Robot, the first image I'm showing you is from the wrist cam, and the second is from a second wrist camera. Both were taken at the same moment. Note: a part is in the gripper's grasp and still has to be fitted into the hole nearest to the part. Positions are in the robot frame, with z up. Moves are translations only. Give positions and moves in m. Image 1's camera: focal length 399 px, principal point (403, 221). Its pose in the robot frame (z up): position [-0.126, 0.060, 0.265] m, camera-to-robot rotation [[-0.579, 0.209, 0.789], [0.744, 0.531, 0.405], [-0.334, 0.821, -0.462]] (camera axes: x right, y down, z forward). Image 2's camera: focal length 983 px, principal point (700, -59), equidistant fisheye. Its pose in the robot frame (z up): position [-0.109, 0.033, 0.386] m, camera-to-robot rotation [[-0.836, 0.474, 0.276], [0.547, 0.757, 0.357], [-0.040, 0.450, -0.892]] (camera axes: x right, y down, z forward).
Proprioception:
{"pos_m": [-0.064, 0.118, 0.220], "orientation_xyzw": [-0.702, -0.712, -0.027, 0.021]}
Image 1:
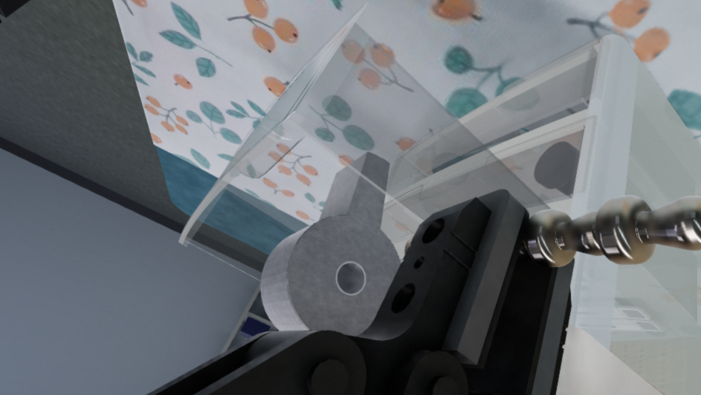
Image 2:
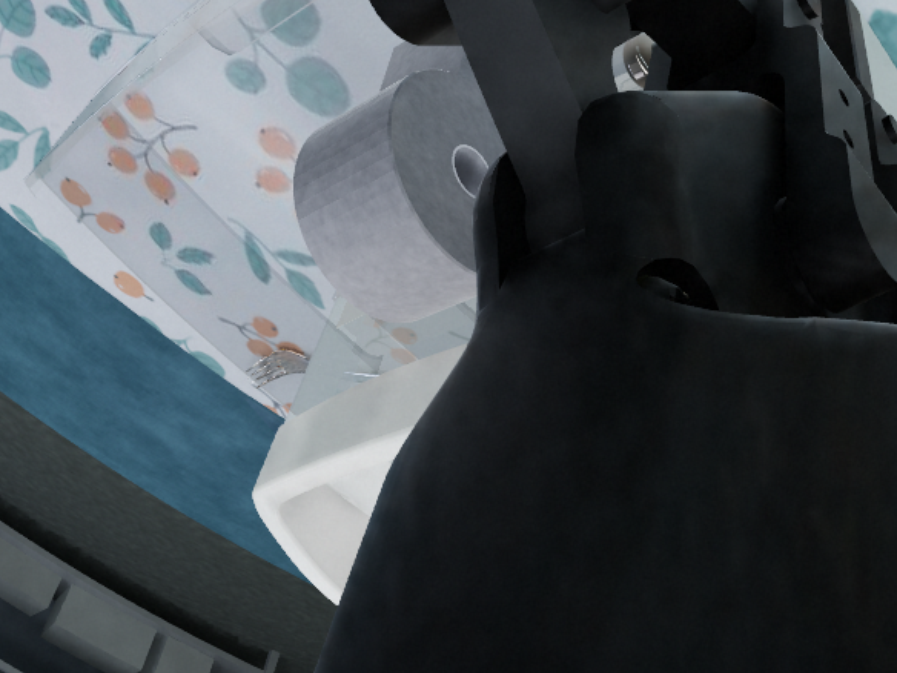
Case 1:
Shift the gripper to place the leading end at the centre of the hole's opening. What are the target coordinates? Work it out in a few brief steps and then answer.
Now at [-0.064, 0.118, 0.220]
Move by [0.050, 0.004, 0.002]
x: -0.064 + 0.050 = -0.014
y: 0.118 + 0.004 = 0.122
z: 0.220 + 0.002 = 0.222
Answer: [-0.014, 0.122, 0.222]
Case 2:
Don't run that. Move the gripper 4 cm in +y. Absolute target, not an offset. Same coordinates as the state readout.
[-0.064, 0.158, 0.220]
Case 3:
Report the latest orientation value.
[-0.702, -0.712, -0.027, 0.021]
